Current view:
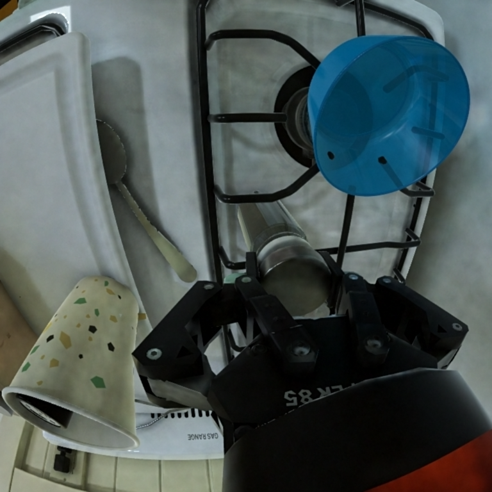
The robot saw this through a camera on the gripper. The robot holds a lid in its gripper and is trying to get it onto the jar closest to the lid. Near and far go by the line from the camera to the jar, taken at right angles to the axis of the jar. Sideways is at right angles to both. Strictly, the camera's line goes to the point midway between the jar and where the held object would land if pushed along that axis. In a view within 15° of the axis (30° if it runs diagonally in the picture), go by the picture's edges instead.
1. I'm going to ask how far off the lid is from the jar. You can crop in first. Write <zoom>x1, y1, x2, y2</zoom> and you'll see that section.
<zoom>250, 220, 350, 320</zoom>
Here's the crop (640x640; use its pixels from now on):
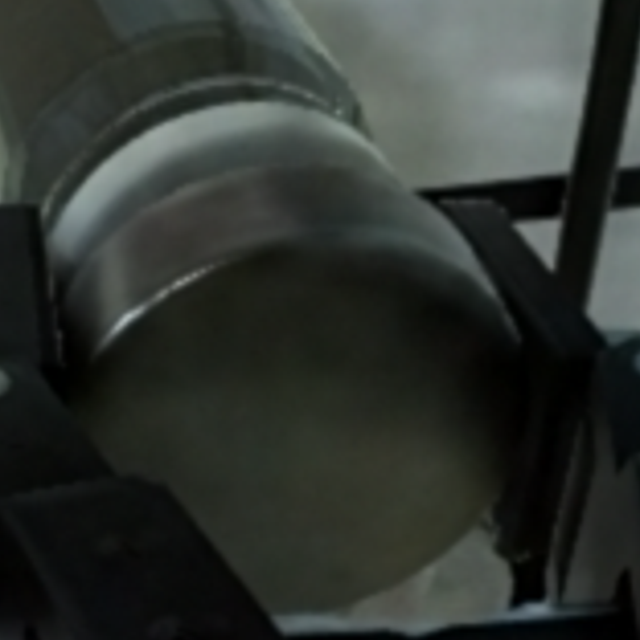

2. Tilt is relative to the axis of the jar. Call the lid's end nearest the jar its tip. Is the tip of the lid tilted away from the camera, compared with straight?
Yes

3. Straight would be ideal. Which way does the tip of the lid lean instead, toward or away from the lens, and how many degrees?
Away from the lens, 6°

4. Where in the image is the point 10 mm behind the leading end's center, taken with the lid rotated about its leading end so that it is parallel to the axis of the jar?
(302, 426)

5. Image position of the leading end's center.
(270, 361)

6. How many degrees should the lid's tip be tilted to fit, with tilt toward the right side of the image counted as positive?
-4°

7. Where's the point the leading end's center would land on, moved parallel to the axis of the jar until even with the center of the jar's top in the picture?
(241, 300)

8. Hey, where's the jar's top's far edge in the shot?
(303, 424)

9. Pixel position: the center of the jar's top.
(242, 298)

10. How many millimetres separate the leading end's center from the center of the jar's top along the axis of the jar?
10.2 mm

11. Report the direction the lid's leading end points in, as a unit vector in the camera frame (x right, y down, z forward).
[-0.03, -0.46, 0.89]

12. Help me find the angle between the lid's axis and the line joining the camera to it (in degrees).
36 deg
